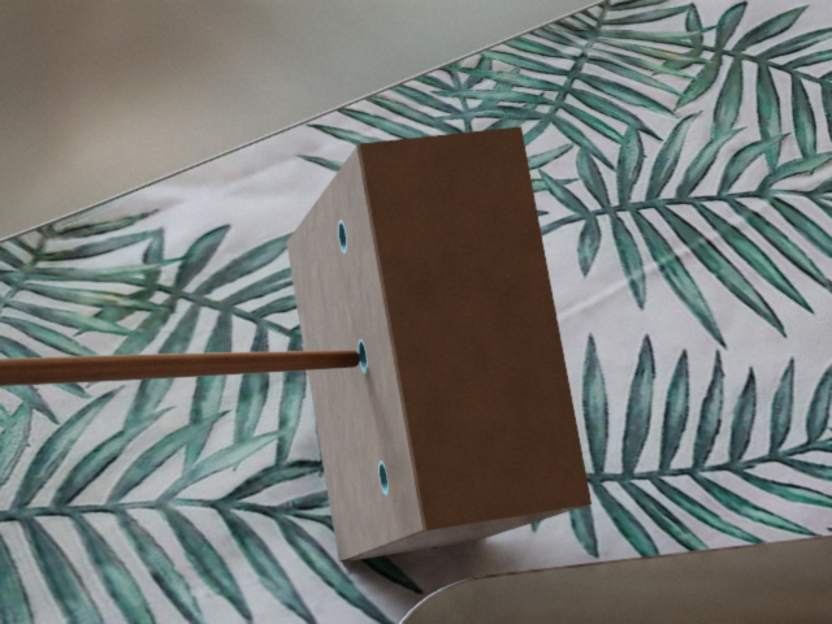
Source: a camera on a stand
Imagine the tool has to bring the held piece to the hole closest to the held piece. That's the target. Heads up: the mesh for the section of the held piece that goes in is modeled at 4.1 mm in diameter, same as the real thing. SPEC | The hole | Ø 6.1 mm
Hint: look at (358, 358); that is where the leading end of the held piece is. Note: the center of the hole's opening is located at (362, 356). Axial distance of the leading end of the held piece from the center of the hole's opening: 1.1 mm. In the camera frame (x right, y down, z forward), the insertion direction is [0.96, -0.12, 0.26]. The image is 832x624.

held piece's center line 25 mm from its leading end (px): (251, 362)
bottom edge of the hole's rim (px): (364, 370)
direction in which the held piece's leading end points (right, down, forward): [0.89, -0.02, 0.46]
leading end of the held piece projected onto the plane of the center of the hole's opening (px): (363, 358)
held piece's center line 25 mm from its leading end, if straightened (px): (245, 374)

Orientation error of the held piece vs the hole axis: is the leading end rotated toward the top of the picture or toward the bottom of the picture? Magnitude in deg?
5° down

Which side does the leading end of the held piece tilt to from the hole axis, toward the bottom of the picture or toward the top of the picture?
down

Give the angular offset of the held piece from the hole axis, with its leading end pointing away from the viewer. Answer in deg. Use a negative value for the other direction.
13

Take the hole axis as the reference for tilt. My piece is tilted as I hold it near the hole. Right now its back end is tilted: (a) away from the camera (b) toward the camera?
b
